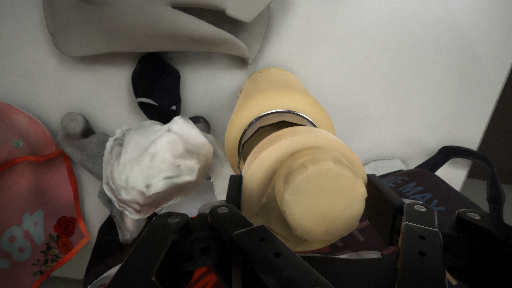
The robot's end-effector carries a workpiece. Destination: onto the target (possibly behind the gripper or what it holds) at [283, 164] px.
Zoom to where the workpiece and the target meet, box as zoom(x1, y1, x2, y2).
zoom(180, 50, 370, 240)
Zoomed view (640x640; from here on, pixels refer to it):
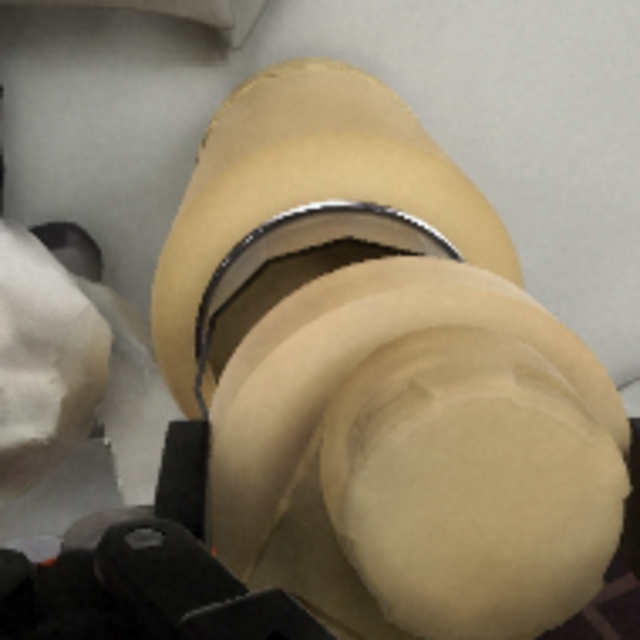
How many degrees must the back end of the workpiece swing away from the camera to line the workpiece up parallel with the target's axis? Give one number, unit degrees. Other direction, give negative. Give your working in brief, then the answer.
If it were straight, the workpiece would be seen about 27° from end-on
It's seen about 27° from end-on
Its back end leans 27 - 27 = 0°
Answer: 0
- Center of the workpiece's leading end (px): (398, 443)
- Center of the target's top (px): (348, 386)
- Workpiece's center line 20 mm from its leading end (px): (421, 495)
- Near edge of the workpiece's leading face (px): (361, 260)
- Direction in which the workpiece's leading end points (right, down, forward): [-0.05, -0.29, 0.95]
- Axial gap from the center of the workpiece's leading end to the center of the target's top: 26.2 mm
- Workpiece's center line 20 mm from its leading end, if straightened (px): (412, 500)
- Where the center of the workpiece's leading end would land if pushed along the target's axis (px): (384, 386)
